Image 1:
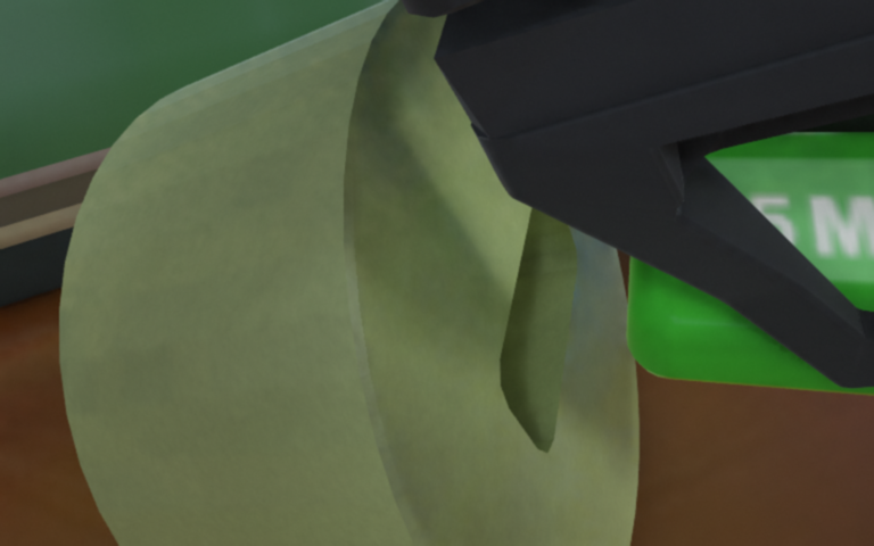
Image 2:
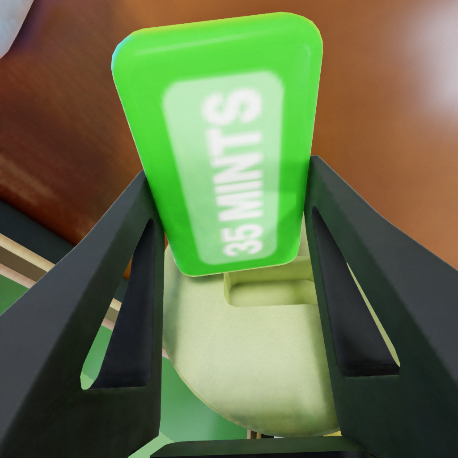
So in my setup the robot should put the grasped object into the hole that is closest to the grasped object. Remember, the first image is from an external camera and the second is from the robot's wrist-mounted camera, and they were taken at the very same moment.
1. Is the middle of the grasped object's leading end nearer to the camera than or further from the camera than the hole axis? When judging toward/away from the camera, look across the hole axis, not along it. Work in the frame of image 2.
further

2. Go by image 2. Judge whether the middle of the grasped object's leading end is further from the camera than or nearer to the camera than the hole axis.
further

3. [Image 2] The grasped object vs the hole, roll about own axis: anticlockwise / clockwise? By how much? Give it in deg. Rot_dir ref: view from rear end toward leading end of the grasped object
anticlockwise, 5.8°

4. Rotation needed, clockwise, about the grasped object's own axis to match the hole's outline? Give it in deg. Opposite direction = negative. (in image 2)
5.8

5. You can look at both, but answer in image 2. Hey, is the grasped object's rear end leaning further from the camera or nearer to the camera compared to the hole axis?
further

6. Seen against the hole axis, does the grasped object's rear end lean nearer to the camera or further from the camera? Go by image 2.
further

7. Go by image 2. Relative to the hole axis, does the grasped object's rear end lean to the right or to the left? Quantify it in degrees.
left, 3.6°

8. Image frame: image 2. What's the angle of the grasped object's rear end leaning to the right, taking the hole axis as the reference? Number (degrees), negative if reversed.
-3.6

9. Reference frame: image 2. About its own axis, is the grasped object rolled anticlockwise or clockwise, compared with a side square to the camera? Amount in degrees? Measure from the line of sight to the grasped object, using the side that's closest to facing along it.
anticlockwise, 2.6°

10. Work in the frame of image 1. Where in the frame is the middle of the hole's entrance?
(544, 306)

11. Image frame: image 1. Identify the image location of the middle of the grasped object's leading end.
(630, 247)

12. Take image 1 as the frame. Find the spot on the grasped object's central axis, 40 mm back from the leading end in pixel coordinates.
(863, 256)

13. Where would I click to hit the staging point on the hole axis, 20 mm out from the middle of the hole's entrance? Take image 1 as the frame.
(658, 287)

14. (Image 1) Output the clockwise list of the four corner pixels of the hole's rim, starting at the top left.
(539, 169), (579, 249), (550, 466), (494, 387)

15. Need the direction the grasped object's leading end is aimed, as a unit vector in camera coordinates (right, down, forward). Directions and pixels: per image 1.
[-0.97, -0.05, 0.26]

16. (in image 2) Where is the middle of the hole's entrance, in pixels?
(280, 280)

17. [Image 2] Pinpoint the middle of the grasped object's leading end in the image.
(237, 257)

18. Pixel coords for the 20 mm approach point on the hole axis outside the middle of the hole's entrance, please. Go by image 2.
(285, 263)

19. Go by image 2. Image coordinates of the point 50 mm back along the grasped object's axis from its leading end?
(225, 146)

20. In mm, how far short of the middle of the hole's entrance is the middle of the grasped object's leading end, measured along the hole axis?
12.3 mm

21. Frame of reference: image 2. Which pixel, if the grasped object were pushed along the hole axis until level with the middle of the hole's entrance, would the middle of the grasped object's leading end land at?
(238, 267)

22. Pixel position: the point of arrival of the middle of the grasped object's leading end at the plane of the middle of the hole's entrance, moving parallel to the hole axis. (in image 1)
(569, 259)
